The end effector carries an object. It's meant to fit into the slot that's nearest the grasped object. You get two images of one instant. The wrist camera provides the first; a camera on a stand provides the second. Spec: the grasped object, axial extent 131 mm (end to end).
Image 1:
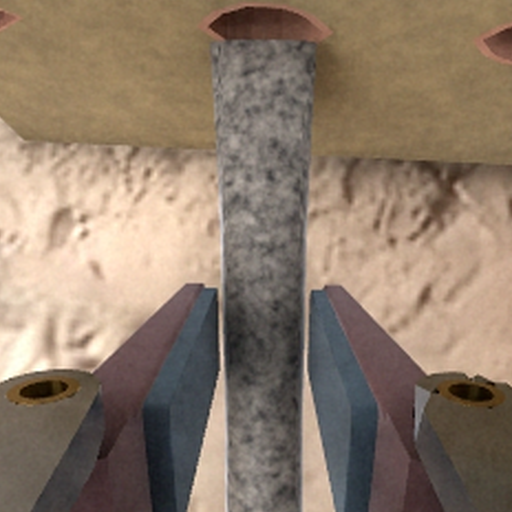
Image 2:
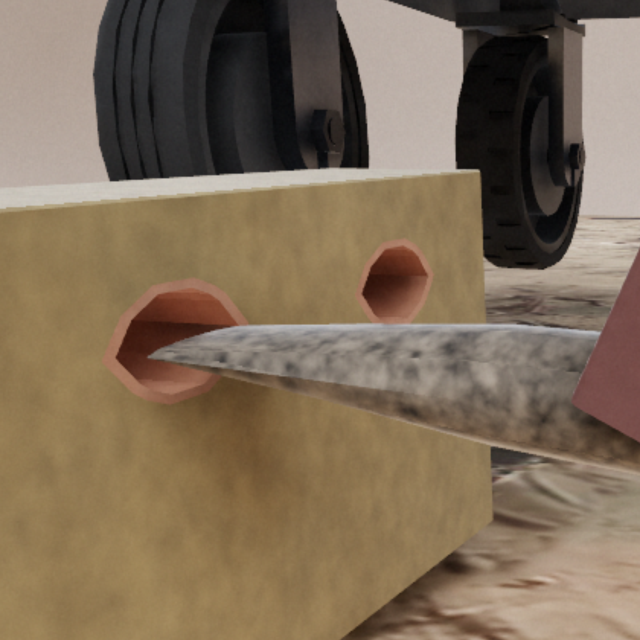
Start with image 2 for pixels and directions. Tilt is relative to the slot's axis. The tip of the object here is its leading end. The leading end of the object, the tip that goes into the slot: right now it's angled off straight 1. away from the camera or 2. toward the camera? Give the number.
2
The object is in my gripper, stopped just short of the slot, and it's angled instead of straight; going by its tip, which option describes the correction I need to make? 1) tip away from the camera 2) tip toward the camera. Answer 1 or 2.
1
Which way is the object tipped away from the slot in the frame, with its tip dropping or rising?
rising
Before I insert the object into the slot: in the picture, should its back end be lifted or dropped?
Lifted
